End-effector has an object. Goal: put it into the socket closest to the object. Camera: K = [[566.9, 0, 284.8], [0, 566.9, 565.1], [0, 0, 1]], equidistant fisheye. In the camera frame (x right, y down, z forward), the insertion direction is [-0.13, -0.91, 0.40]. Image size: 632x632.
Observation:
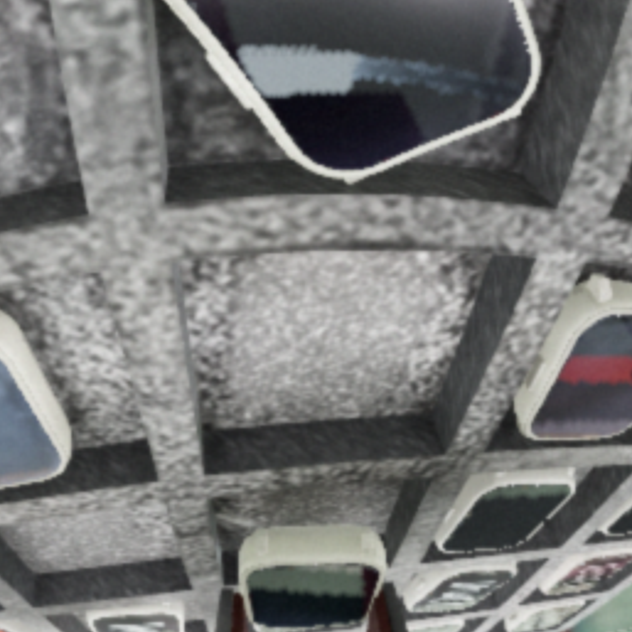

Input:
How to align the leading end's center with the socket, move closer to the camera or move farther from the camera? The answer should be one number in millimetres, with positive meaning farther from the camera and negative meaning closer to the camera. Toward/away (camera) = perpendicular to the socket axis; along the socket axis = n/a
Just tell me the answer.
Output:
0.9

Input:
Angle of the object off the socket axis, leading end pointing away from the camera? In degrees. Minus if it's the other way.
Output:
3

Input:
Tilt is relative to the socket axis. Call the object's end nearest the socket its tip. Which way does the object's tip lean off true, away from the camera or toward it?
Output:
Away

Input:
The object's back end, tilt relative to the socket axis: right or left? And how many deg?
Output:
left, 5°

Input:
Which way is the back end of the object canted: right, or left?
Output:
It's canted left.

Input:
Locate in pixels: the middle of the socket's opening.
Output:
(314, 538)

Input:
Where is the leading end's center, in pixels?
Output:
(309, 560)

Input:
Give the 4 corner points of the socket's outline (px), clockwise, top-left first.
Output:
(204, 497), (435, 476), (391, 567), (222, 586)

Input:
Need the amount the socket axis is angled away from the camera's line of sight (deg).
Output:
64°

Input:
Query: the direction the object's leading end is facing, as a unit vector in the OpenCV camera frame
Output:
[-0.03, -0.90, 0.44]

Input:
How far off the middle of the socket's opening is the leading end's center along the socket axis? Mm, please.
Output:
7.0 mm

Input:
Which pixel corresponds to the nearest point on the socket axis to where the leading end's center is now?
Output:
(318, 559)
